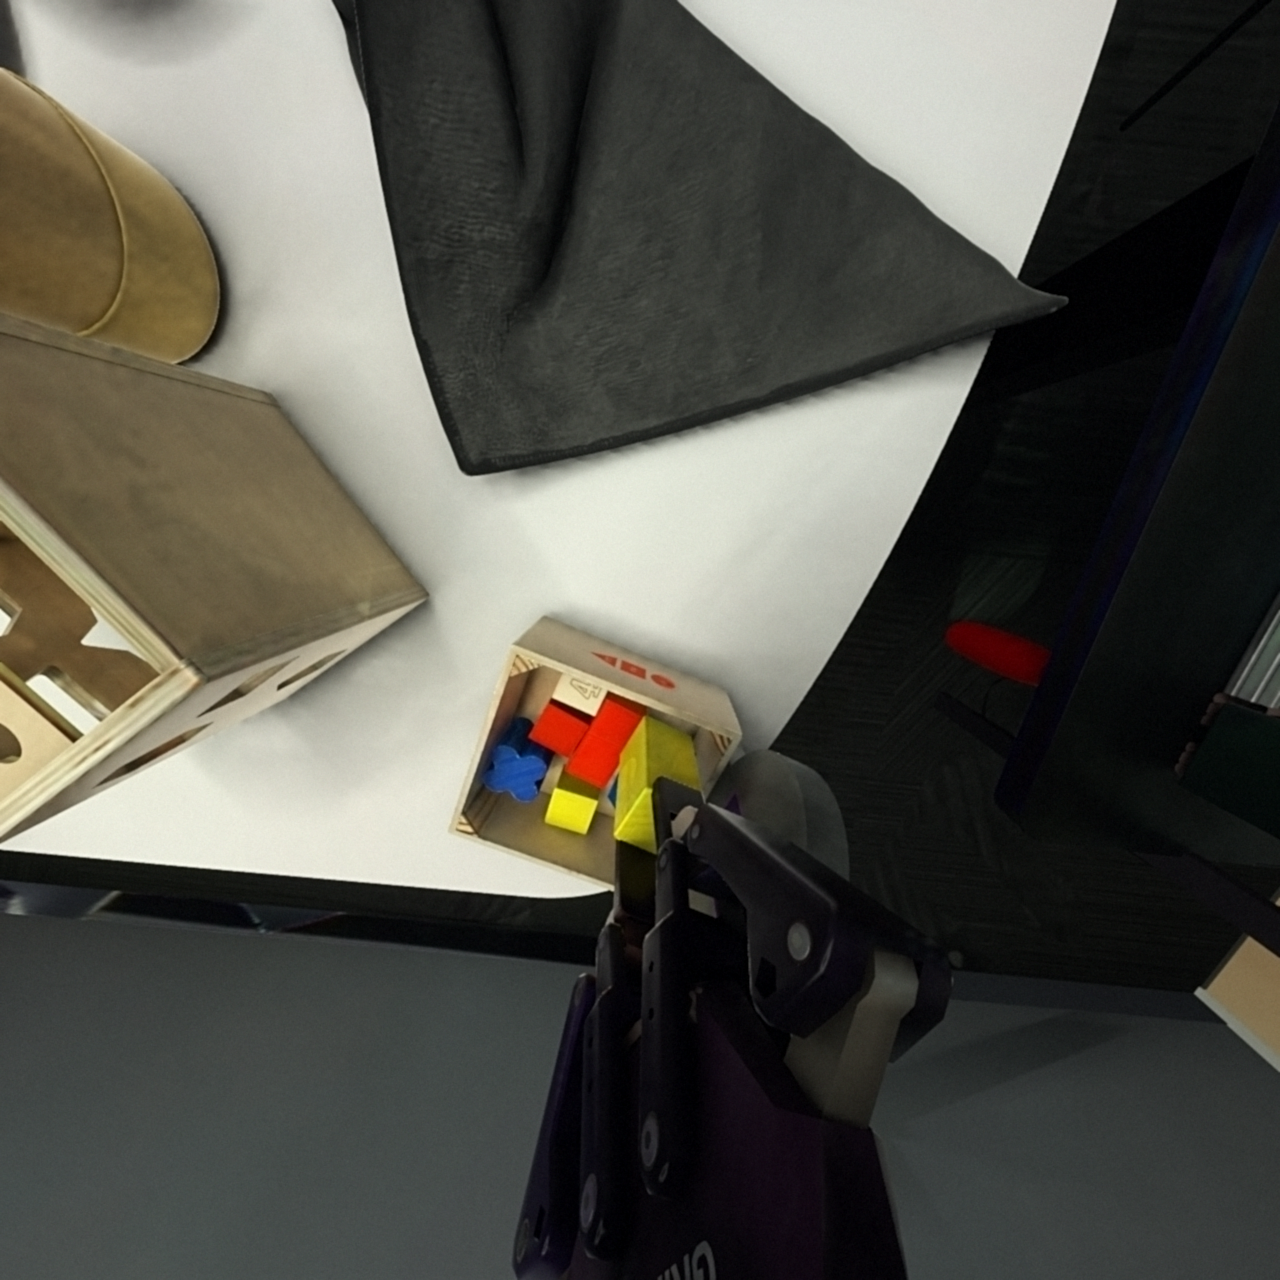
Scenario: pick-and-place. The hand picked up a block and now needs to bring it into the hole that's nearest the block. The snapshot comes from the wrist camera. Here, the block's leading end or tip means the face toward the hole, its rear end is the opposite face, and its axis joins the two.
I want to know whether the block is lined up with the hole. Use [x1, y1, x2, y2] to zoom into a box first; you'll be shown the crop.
[550, 650, 900, 1000]
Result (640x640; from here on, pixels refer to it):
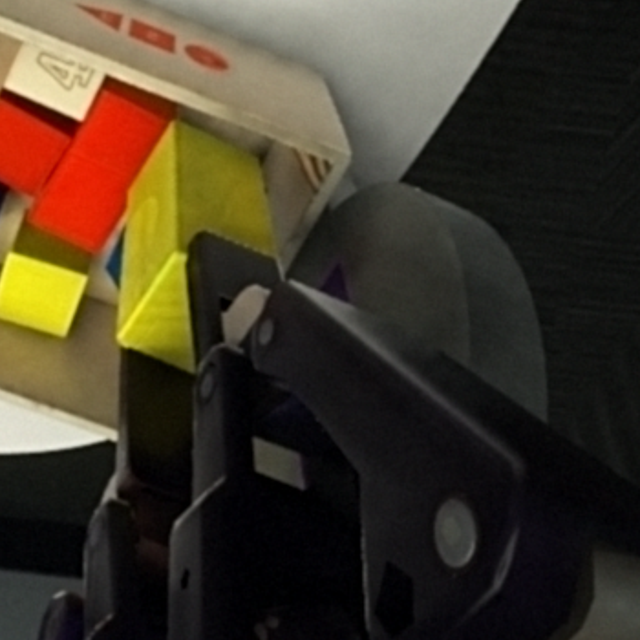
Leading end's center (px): (244, 260)
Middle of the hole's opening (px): (327, 388)
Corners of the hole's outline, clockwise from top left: (339, 260), (388, 457), (312, 552), (284, 340)
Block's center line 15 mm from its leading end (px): (194, 237)
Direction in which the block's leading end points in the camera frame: [0.88, 0.45, 0.16]
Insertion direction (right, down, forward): [0.90, 0.42, 0.10]
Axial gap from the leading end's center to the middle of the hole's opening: 32.7 mm
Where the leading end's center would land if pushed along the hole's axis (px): (353, 307)
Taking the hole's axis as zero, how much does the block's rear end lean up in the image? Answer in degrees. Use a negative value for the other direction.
1
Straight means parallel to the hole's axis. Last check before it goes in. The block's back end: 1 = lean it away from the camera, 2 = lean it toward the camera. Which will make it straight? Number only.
1
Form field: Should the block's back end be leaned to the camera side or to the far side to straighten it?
The back end should be leaned 4° to the far side.
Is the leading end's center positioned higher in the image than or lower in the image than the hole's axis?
Higher
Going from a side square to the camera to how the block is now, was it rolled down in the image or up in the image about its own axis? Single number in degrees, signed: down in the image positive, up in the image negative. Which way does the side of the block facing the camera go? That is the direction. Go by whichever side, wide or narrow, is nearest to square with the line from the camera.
34
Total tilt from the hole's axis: 4°
